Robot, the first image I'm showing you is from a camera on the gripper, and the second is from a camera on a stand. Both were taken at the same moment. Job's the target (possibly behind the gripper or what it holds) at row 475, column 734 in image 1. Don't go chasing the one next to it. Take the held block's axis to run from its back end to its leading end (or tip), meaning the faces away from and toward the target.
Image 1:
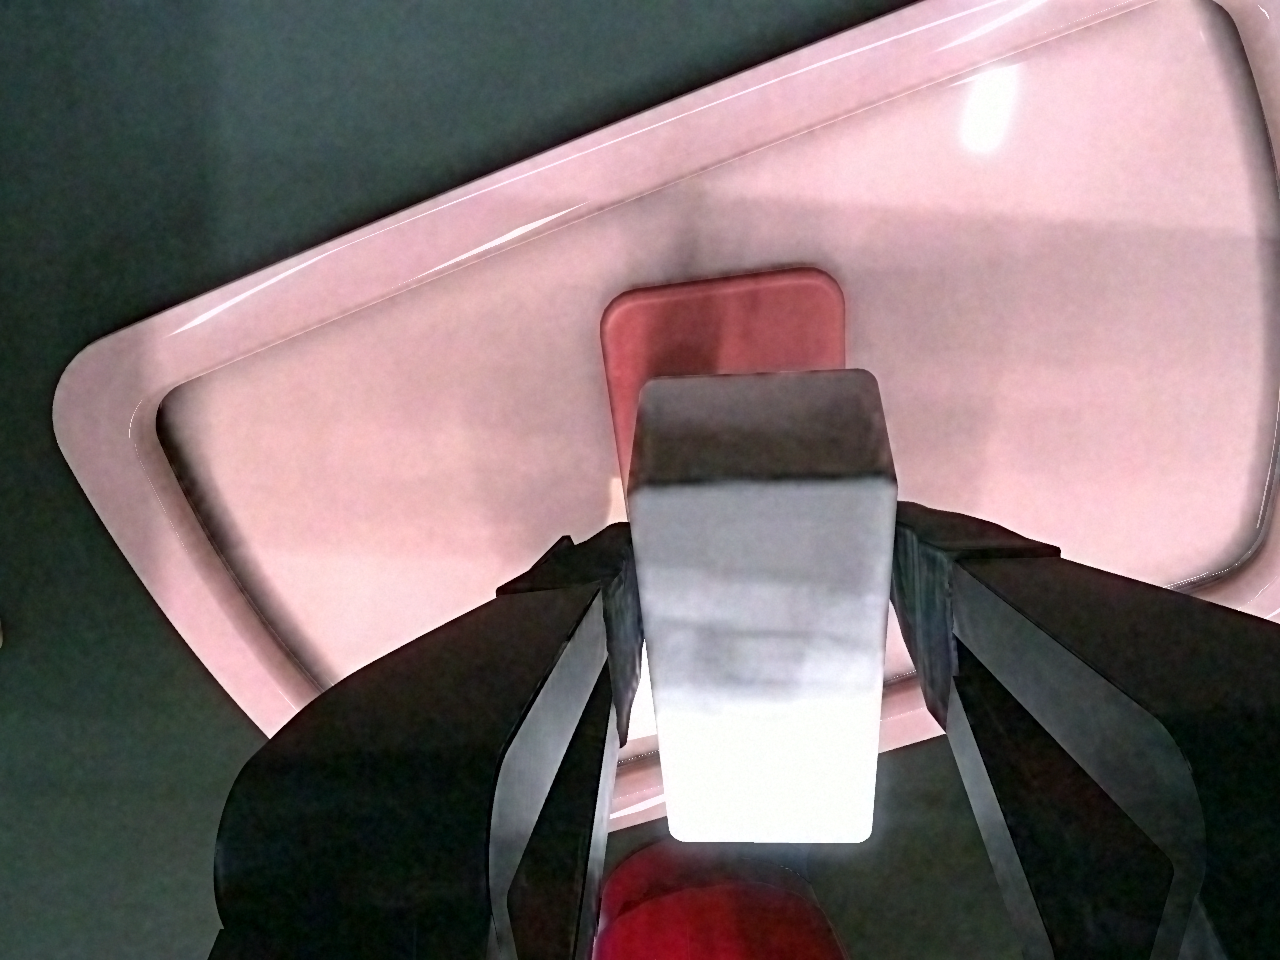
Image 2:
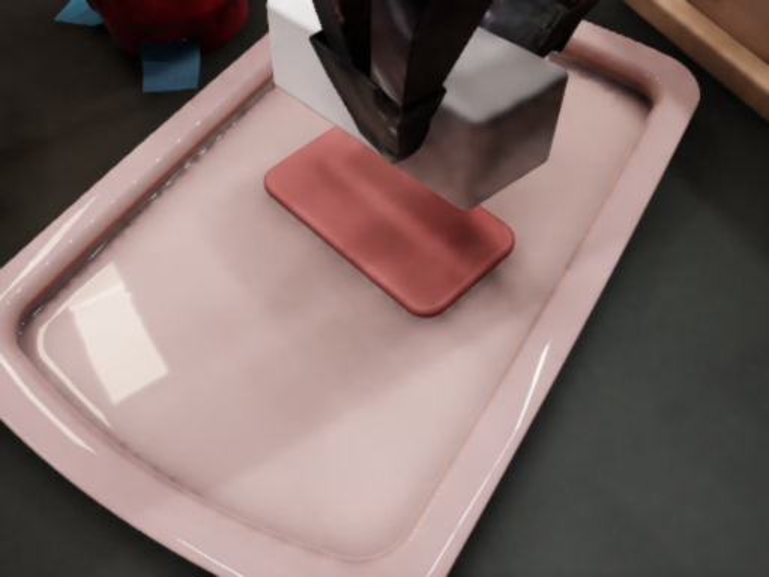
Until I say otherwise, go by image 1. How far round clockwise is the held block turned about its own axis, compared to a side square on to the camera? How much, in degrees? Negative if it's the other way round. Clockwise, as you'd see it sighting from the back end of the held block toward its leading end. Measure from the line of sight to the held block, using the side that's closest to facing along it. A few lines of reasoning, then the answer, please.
Across its leading end, its midline runs from (664, 567) to (861, 562)
Square to the camera, that would run from (664, 567) to (861, 562)
So it's rolled about 0°
Answer: 0
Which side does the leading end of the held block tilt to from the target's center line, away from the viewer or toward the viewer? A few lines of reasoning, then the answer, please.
Leading end at (762, 564)
20 mm back along its center line: (765, 663)
If it were straight, that would be at (784, 654)
The difference has a component of 5.8 px away from the viewer
At about 5.31 px/mm, that's 5.8 / 5.31 = 1.1 mm
Its back end leans asin(1.1 / 20) = 3° that way, so its leading end points toward the viewer
Answer: Toward
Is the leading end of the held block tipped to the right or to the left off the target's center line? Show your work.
Leading end at (762, 564)
20 mm back along its center line: (765, 663)
If it were straight, that would be at (784, 654)
The difference has a component of 20.6 px to the left
At about 7.27 px/mm, that's 20.6 / 7.27 = 2.8 mm
Its back end leans asin(2.8 / 20) = 8° that way, so its leading end points to the right
Answer: Right
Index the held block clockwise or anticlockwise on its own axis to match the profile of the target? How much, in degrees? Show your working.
Across its leading end, its midline runs from (664, 567) to (861, 562)
Matched to the target, that would run from (664, 568) to (861, 561)
So it's rolled about 1° clockwise
Answer: Anticlockwise, 1°
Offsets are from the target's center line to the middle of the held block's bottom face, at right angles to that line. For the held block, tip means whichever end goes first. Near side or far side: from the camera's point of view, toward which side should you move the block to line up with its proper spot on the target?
Far side
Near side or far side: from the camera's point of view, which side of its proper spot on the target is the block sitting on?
Near side
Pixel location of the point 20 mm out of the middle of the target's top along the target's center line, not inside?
(750, 538)
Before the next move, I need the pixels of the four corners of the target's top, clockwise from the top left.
(592, 300), (847, 266), (849, 617), (644, 642)
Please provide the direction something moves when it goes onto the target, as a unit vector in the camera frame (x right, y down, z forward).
[-0.06, -0.55, 0.84]
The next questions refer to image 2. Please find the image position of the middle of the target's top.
(384, 204)
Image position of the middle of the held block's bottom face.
(403, 124)
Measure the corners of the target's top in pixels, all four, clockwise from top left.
(252, 176), (351, 111), (527, 235), (426, 321)
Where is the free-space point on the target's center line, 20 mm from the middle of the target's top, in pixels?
(383, 157)
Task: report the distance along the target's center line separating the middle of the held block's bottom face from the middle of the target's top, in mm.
37.1 mm
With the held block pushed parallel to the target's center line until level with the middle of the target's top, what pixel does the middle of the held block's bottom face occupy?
(402, 217)
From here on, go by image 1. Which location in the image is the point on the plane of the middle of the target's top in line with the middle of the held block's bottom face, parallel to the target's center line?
(730, 440)
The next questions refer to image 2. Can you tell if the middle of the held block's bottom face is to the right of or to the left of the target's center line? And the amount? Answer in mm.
Right, 5.5 mm
